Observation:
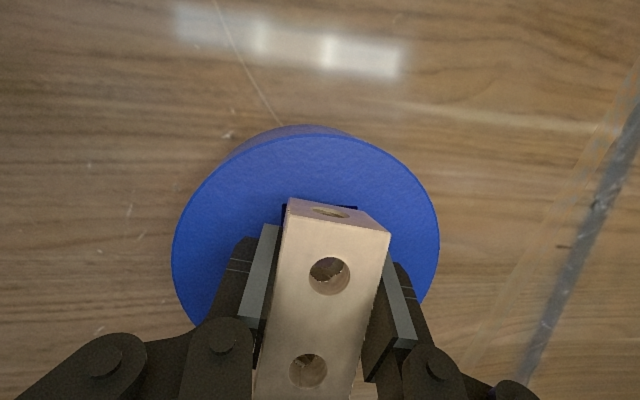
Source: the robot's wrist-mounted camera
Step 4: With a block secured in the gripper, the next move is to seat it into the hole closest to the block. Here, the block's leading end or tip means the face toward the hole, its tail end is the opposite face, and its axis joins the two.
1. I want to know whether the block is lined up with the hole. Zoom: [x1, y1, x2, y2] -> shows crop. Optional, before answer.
[180, 90, 470, 380]
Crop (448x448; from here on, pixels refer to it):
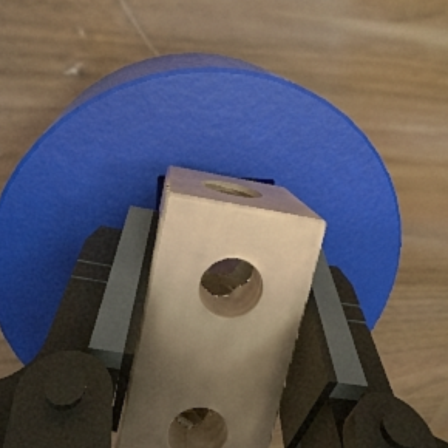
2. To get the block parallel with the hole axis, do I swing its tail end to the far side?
yes
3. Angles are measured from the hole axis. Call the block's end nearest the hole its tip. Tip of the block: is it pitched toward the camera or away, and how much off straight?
Away, 10°
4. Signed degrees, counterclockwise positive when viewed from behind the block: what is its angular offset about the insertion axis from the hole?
-8
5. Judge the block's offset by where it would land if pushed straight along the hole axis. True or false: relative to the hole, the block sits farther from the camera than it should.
False
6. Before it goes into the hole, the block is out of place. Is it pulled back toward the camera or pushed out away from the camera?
Pulled back
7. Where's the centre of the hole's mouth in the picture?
(207, 278)
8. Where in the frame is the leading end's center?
(202, 292)
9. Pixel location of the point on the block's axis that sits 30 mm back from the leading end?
(213, 363)
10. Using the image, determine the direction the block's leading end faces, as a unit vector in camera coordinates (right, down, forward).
[-0.10, -0.17, 0.98]
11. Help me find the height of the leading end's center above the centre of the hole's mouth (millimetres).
16.3 mm
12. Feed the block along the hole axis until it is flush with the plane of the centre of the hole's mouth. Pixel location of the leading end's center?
(196, 258)
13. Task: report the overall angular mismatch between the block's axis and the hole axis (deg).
10°
